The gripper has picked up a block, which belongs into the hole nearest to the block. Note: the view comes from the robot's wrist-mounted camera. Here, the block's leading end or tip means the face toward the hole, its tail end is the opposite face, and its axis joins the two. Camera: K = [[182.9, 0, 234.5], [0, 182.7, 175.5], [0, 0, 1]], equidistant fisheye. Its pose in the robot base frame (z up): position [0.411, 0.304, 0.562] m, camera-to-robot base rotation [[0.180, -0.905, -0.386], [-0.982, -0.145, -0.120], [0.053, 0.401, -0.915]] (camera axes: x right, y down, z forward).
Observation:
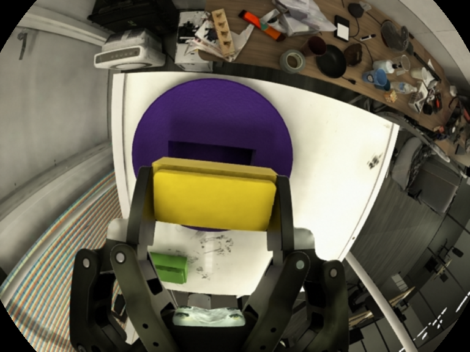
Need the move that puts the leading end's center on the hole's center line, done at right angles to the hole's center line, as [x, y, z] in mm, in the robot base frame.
[-0.1, 5.2, 0.0]
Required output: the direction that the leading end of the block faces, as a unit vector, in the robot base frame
[-0.15, -0.01, -0.99]
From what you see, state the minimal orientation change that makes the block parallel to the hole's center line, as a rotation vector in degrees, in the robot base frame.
[0, -9, 0]
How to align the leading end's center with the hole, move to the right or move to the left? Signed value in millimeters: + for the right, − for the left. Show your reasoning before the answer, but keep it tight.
Leading end at [214, 188], hole at [209, 166]
Gap along the axis ≈ 34.9 mm
Pushed straight in, it lands at [216, 167]
Its miss has a component of 6.8 px to the right
Scale that way ≈ 1.3 px/mm
Offset = 6.8 / 1.3 = 5.2 mm
Final answer: -5.2
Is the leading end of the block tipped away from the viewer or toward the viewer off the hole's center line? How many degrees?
Away, 9°
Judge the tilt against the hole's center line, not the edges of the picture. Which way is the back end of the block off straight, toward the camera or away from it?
Toward the camera, by 9°.
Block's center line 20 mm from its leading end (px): [213, 201]
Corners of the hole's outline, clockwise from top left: [168, 140], [256, 149], [249, 190], [168, 182]
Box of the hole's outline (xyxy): [168, 140, 256, 190]
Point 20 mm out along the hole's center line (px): [207, 177]
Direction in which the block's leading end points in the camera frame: [-0.07, -0.26, 0.96]
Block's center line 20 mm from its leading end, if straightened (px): [212, 206]
